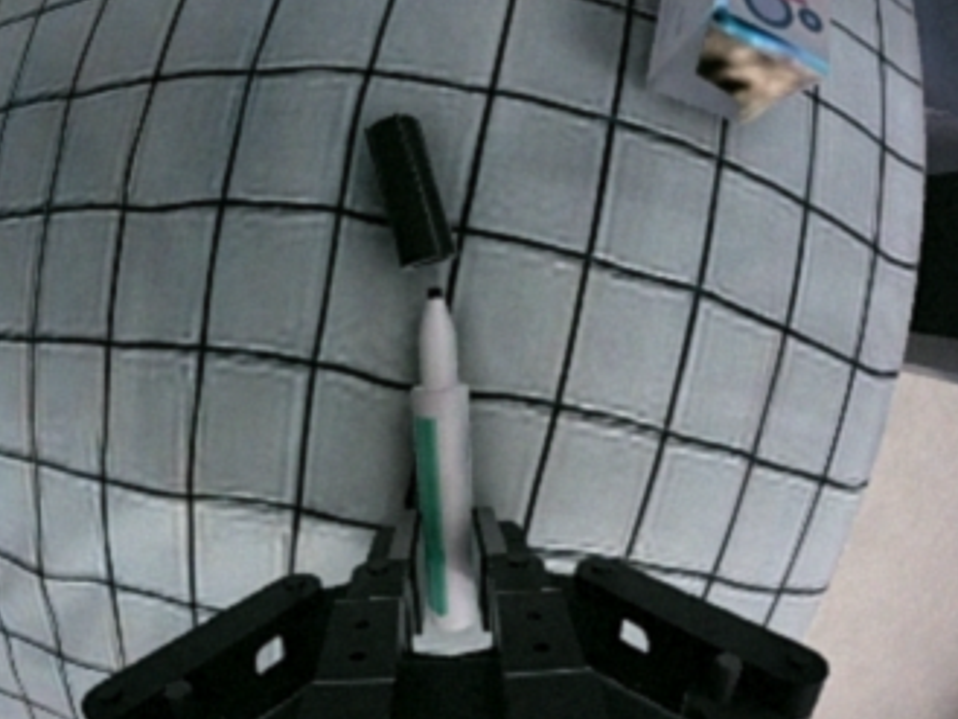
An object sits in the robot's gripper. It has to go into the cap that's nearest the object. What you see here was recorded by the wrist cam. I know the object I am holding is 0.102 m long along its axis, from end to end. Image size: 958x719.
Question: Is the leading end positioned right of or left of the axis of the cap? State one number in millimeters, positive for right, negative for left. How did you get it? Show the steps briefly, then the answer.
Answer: Leading end at x=434, y=287, cap at x=429, y=262
Gap along the axis ≈ 7.0 mm
Pushed straight in, it lands at x=427, y=263
Its miss has a component of 1.9 px left
Scale that way ≈ 3.76 px/mm
Offset = 1.9 / 3.76 = 0.5 mm
=> -0.5
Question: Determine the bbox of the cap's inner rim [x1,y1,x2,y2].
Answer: [411, 257, 448, 267]
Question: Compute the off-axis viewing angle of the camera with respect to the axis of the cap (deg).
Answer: 83°
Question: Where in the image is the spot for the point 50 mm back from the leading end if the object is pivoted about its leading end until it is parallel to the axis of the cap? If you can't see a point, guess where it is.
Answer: x=479, y=461
